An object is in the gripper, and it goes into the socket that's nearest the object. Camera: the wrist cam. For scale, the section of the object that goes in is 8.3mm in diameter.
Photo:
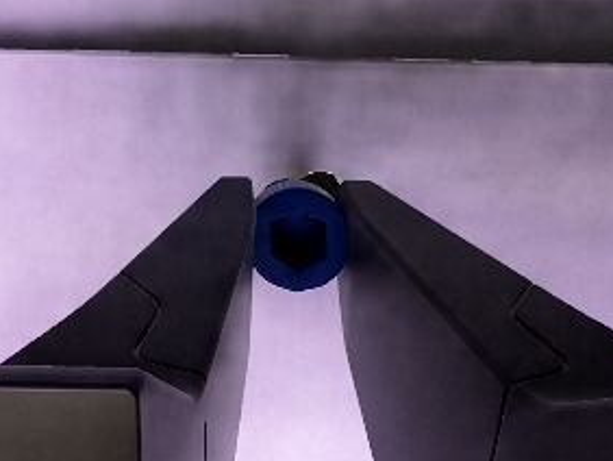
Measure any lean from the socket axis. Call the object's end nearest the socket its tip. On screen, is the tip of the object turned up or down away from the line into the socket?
up

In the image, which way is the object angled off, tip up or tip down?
Tip up

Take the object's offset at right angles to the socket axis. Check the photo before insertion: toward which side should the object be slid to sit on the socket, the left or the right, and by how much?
The right, 6 mm

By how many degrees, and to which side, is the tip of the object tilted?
2° to the left

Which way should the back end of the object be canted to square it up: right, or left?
It should be canted left.

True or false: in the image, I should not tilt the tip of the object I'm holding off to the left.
True
